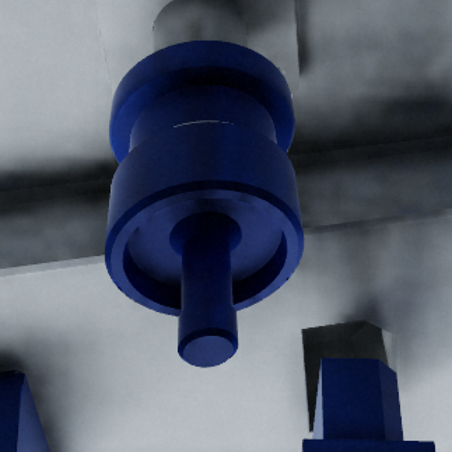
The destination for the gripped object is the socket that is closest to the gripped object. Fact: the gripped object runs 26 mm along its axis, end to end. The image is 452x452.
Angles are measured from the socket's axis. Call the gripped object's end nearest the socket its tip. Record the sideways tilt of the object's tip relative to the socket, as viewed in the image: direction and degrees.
Right, 6°

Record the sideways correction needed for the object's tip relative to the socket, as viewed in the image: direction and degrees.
Left, 6°

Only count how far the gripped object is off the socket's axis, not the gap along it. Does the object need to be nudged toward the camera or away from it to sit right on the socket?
Toward it

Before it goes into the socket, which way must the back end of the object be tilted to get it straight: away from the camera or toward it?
The back end must be tilted 5° away from the camera.

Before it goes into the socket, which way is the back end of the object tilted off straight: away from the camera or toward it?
The back end is tilted 5° toward the camera.
